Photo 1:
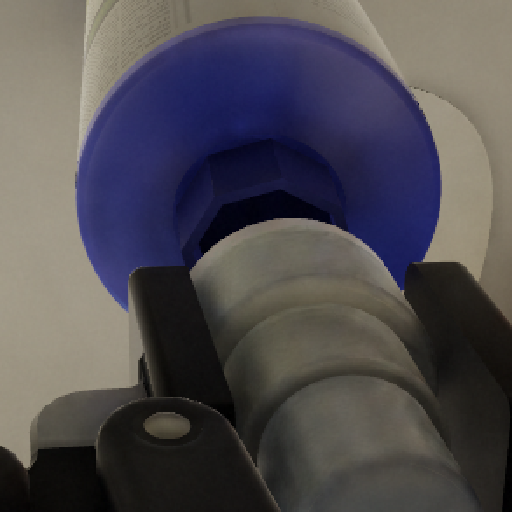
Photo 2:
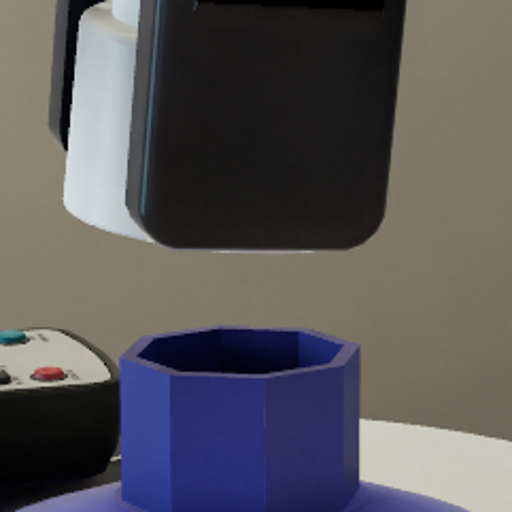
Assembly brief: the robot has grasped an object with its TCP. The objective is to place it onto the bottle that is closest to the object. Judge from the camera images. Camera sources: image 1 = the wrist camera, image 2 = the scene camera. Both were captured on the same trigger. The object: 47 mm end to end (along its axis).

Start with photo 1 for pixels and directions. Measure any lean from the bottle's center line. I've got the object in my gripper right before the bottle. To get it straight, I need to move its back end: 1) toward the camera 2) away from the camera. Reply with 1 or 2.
2

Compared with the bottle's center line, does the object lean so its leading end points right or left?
left

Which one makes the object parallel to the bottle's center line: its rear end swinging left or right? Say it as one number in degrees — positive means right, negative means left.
-5

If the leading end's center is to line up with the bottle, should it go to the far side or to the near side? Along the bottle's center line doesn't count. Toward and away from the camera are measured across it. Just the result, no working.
near side

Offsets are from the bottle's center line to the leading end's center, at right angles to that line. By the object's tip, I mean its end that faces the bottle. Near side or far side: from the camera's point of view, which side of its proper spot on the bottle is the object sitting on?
Far side
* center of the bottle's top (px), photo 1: (269,260)
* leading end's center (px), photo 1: (285,326)
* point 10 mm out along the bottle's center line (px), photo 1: (277,297)
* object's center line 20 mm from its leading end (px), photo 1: (320,402)
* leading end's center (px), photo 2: (214,217)
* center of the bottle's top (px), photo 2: (240,349)
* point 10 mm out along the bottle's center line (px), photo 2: (238,242)
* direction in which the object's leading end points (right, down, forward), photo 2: [-0.08, 0.95, 0.31]
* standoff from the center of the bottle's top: 12.6 mm
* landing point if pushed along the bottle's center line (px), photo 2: (216,353)
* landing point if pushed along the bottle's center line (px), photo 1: (273,277)
